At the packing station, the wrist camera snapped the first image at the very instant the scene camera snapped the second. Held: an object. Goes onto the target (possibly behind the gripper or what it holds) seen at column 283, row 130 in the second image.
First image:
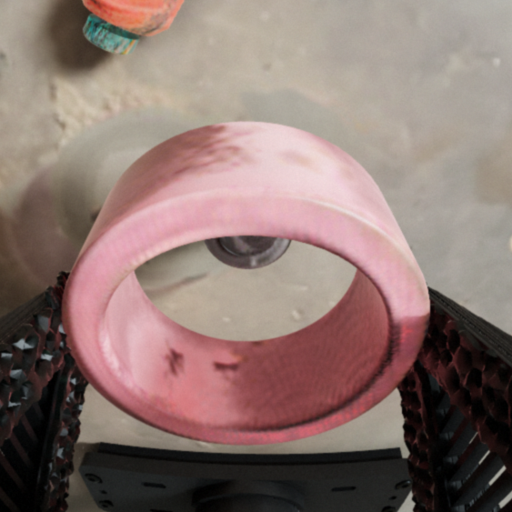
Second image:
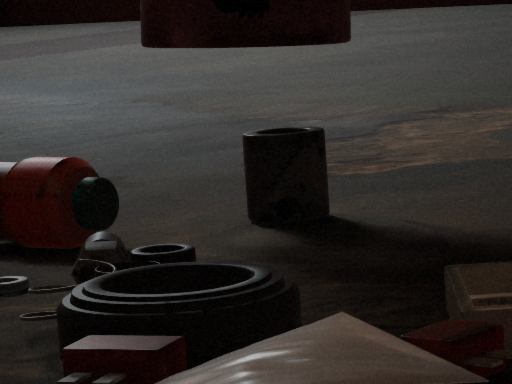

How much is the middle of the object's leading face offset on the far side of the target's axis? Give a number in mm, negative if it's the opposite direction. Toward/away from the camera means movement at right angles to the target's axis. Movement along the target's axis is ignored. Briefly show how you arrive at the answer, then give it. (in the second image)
The second image: leading end at x=246, y=44, target at x=283, y=130
The first image: leading end at x=245, y=261, target at x=247, y=233
Let g be the gap along the axis, d the offset away from the second image's camera, and s the offset to the right in the second image
s ≈ -10.3 mm
In the second image it looks 29.7 mm out along the axis: 1.0 g + 0.1 d = 29.7
In the first image it looks -0.3 mm across the axis (right is positive): 0.99 d + 0.11 s = -0.3
Solving: g = 29.6 mm, d = 0.8 mm
So: 0.8

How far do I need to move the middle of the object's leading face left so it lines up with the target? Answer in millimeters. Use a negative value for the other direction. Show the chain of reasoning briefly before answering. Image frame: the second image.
Leading end at x=246, y=44, target at x=283, y=130
Gap along the axis ≈ 29.7 mm
Pushed straight on, it lands at x=252, y=132
Its miss has a component of 30.8 px left
Scale that way ≈ 2.97 px/mm
Offset = 30.8 / 2.97 = 10.4 mm
So: -10.4

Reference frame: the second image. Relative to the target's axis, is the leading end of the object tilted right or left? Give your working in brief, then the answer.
Leading end at x=246, y=44
10 mm back along its center line: x=245, y=14
If it were straight, that would be at x=244, y=14
The difference has a component of 1.4 px right
At about 3.0 px/mm, that's 1.4 / 3.0 = 0.5 mm
Its tail end leans asin(0.5 / 10) = 3° that way, so its leading end points left
So: Left

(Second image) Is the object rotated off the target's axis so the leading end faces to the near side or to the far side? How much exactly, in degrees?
1° to the near side
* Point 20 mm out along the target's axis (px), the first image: x=246, y=272
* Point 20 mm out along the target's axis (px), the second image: x=279, y=71
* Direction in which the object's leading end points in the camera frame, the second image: [0.02, 0.99, 0.11]
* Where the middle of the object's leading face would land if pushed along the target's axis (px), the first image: x=247, y=202

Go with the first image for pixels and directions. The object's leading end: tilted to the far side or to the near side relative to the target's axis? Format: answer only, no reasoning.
Near side
